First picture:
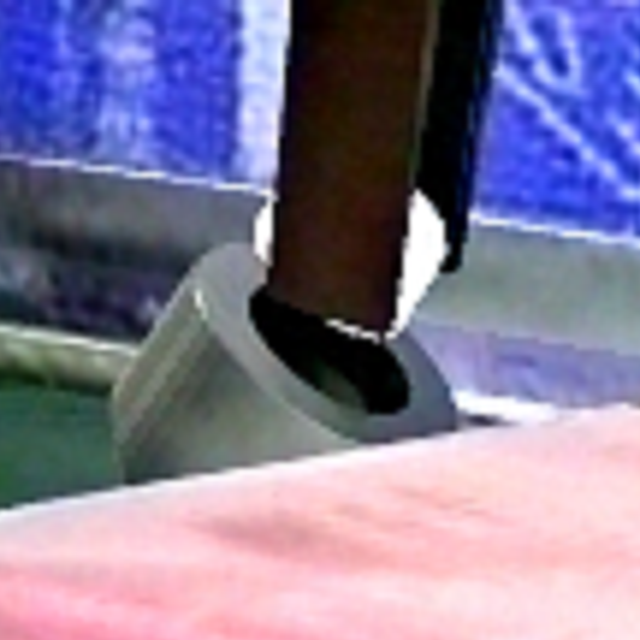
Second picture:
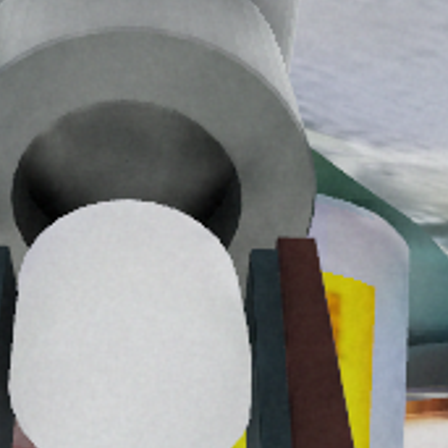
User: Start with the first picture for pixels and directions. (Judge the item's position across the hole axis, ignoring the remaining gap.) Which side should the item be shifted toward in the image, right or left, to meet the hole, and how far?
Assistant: Right, 6.8 mm
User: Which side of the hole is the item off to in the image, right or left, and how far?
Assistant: Left, 6.8 mm
